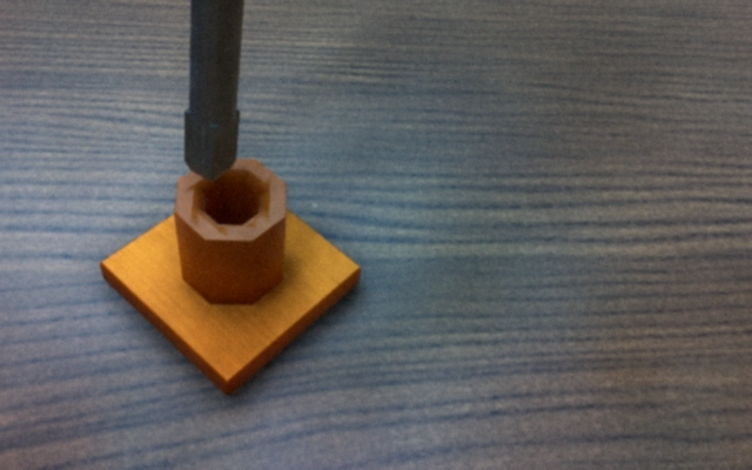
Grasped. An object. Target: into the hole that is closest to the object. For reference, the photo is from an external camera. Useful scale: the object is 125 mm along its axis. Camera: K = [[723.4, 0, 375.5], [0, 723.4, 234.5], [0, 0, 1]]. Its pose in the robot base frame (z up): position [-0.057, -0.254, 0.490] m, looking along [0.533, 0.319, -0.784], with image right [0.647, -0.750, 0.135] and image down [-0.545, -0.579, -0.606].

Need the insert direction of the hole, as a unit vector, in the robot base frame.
[0.00, 0.00, -1.00]

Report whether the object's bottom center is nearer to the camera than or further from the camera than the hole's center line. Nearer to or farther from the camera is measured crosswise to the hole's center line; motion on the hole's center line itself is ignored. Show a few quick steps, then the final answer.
Bottom at [210, 170], hole at [231, 197]
Gap along the axis ≈ 15.8 mm
Pushed straight in, it lands at [213, 216]
Its miss has a component of 18.1 px nearer to the camera
Scale that way ≈ 3.26 px/mm
Offset = 18.1 / 3.26 = 5.6 mm
So: Nearer

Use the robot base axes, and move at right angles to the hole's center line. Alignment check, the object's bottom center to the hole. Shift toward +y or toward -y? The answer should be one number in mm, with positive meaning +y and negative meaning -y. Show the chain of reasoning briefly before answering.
Move to the right ≈ 4.5 mm, along [0.77, -0.64, 0.00]
Move further from the camera ≈ 5.6 mm, along [0.64, 0.77, 0.00]
y: 4.5 × -0.64 + 5.6 × 0.77 = 1.4 mm
So: 1.4

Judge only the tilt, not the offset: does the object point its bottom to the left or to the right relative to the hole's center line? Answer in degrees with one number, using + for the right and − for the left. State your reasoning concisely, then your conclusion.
Bottom at [210, 170]
30 mm back along its center line: [215, 49]
If it were straight, that would be at [202, 60]
The difference has a component of 12.7 px to the right
At about 5.51 px/mm, that's 12.7 / 5.51 = 2.3 mm
Its tail end leans asin(2.3 / 30) = 4° that way, so its bottom points to the left
So: -4

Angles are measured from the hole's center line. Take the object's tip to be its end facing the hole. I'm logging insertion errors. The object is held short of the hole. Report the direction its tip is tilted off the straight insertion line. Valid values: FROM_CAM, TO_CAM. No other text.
TO_CAM

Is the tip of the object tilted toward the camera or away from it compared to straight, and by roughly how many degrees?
Toward the camera, 6°

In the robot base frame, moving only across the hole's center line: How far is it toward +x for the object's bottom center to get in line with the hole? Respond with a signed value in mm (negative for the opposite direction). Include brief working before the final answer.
Move to the right ≈ 4.5 mm, along [0.77, -0.64, 0.00]
Move further from the camera ≈ 5.6 mm, along [0.64, 0.77, 0.00]
x: 4.5 × 0.77 + 5.6 × 0.64 = 7.0 mm
So: 7.0

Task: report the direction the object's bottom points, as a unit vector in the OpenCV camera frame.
[-0.19, 0.69, 0.70]

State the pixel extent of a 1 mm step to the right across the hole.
4.3

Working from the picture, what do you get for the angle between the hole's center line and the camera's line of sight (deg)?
40°

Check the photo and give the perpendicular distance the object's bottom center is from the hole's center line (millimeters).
7.2 mm
